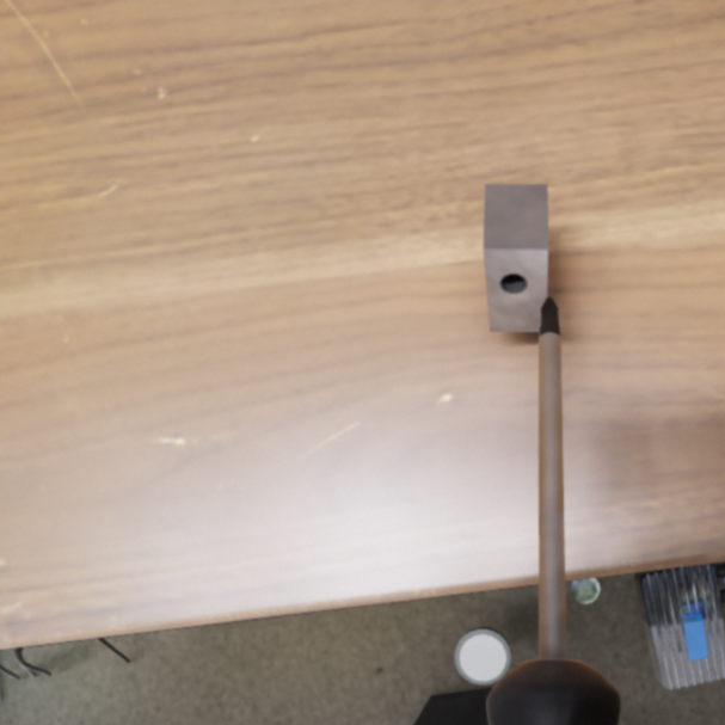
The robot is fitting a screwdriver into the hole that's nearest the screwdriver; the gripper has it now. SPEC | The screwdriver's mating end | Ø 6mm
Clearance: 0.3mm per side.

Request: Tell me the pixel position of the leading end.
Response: [549, 298]
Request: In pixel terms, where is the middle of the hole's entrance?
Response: [513, 283]
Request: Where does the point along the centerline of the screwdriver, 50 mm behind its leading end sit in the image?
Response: [550, 458]
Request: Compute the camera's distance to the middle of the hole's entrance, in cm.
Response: 21.3 cm
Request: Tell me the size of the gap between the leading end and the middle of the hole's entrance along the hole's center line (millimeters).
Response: 2.3 mm
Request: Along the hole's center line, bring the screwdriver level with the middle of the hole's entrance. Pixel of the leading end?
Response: [549, 292]
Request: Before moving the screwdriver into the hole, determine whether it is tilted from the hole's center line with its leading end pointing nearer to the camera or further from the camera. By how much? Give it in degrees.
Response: nearer, 1°
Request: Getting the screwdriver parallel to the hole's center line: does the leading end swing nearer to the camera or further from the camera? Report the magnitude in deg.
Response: further, 1°
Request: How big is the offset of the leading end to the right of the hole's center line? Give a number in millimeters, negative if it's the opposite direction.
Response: 9.8
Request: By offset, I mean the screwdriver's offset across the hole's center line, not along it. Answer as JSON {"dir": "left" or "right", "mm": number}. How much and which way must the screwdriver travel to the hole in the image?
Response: {"dir": "left", "mm": 9.8}
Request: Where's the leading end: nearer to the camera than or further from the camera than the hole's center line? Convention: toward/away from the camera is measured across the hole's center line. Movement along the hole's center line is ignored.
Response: further
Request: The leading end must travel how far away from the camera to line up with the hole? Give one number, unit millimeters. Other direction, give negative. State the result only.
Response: -3.2
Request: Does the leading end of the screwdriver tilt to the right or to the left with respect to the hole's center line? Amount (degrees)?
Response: right, 1°
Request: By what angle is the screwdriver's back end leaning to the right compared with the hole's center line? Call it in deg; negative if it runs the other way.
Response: -1
